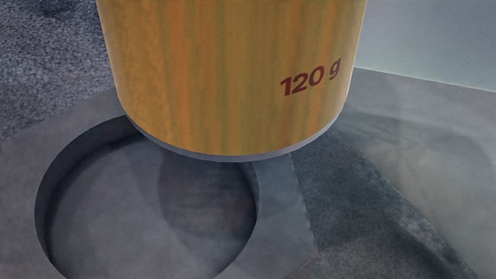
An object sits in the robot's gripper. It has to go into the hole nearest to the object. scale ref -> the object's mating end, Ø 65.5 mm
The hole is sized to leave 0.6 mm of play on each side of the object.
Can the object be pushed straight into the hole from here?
Not yet. Tilt the object's top 2.1° to the right and 5.3° nearer to the camera, pivoting on its bottom. Shift the object 26 mm to the left and 19 mm nearer to the camera. Then guide it straight in.
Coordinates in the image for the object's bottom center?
(233, 77)
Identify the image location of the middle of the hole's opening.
(150, 193)
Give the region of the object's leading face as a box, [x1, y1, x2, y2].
[118, 15, 346, 161]
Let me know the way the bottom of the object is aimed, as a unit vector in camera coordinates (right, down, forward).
[-0.01, 0.69, 0.72]
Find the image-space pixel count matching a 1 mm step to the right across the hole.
3.4
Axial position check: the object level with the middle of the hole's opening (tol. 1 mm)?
No
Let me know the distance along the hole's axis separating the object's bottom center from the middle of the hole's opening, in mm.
29
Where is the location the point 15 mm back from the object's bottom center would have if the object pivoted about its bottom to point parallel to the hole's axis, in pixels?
(235, 36)
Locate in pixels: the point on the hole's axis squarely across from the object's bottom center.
(139, 133)
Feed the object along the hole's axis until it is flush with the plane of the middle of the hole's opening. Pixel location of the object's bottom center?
(230, 139)
